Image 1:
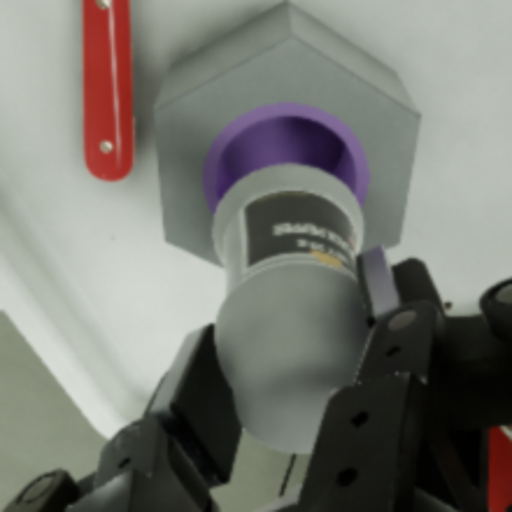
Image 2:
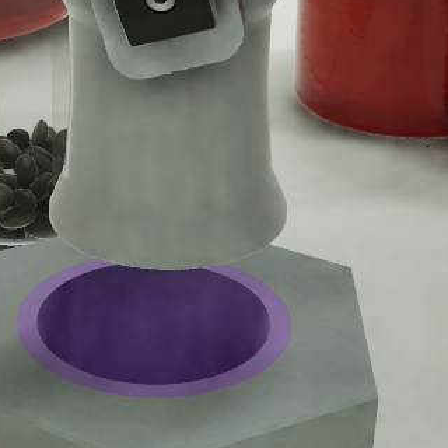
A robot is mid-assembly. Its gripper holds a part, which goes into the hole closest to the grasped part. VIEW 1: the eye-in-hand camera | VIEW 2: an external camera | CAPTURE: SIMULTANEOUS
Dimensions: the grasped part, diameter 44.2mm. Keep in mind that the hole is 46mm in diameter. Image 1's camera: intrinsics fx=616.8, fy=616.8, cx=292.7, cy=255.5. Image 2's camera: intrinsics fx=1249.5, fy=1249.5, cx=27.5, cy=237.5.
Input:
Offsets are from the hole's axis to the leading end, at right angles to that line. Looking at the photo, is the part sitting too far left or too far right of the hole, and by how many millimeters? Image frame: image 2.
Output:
Too far right, 2.5 mm
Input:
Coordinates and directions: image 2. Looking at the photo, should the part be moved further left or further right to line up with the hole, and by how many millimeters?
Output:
Further left, 2.5 mm
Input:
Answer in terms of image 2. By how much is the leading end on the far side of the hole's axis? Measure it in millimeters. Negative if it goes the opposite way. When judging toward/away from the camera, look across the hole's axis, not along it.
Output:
-1.8
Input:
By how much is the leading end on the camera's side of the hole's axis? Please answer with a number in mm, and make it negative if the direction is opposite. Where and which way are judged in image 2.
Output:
1.8
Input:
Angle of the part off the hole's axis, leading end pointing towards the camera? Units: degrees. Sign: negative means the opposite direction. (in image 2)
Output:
0
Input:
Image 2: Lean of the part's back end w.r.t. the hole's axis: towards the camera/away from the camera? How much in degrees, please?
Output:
0 deg
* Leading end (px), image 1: [288, 230]
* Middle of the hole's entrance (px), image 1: [286, 183]
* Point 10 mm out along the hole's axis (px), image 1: [287, 198]
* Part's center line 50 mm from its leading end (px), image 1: [298, 346]
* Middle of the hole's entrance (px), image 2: [152, 318]
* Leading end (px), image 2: [166, 215]
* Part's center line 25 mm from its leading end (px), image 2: [168, 90]
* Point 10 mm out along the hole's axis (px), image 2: [152, 274]
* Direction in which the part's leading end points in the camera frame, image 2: [0.04, 0.89, 0.46]
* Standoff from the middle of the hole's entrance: 23.9 mm
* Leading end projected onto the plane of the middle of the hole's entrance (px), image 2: [165, 323]
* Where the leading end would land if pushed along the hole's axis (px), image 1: [285, 191]
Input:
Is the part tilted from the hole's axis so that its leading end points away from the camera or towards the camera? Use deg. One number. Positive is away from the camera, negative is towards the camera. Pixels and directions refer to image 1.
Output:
0
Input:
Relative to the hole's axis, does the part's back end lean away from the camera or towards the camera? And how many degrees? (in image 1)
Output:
0 deg
